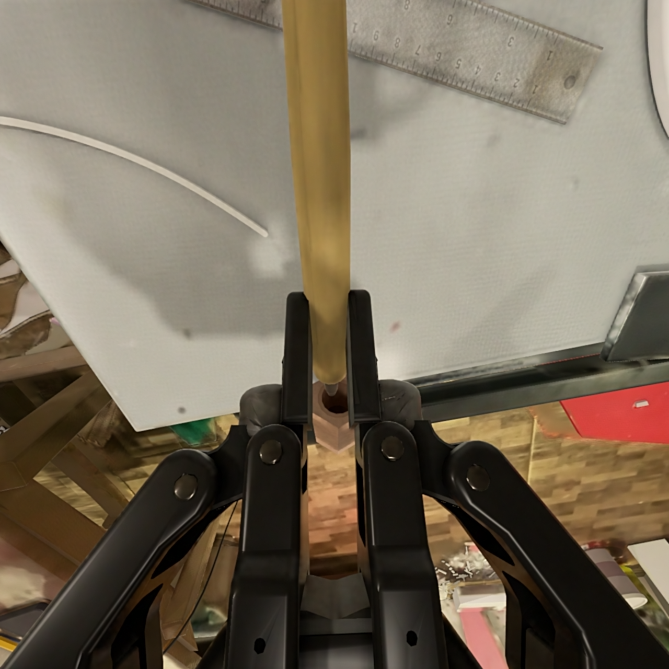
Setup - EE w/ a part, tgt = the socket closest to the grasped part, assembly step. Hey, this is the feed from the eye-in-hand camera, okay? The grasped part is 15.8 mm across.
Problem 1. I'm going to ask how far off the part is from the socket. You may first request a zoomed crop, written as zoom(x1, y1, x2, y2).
zoom(250, 290, 410, 450)
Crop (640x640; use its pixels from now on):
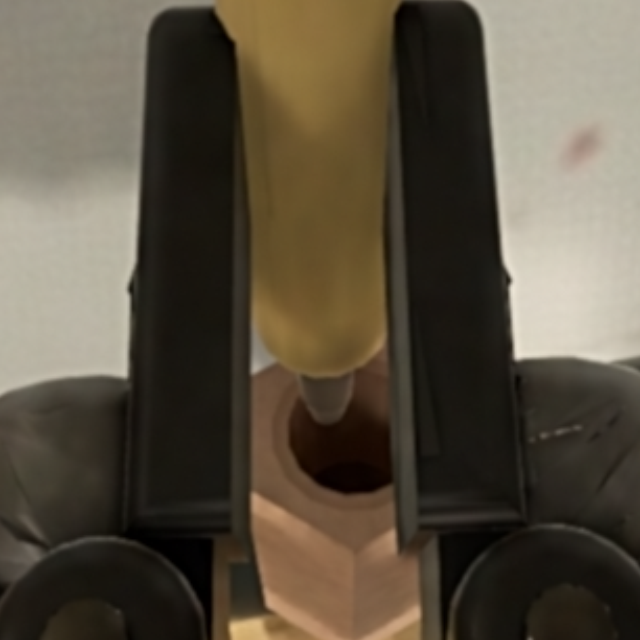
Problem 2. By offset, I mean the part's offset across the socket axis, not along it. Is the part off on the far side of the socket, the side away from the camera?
No
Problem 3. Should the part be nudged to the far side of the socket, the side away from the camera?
Yes
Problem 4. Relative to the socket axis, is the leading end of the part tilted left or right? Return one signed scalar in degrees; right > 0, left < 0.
1
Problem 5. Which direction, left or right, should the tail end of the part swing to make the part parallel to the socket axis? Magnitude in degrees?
1° right
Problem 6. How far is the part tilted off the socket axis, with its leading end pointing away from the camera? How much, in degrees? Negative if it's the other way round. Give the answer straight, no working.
-4
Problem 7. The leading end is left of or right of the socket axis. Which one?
Left
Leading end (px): (327, 410)
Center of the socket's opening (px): (354, 430)
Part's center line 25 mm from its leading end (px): (321, 291)
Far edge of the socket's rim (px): (353, 368)
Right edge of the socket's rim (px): (421, 429)
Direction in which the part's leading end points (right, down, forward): [0.01, 0.63, 0.78]
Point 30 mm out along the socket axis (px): (355, 315)
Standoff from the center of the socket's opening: 11.4 mm
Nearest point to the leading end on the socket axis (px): (354, 391)
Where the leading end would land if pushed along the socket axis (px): (328, 448)
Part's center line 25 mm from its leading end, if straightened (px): (324, 306)
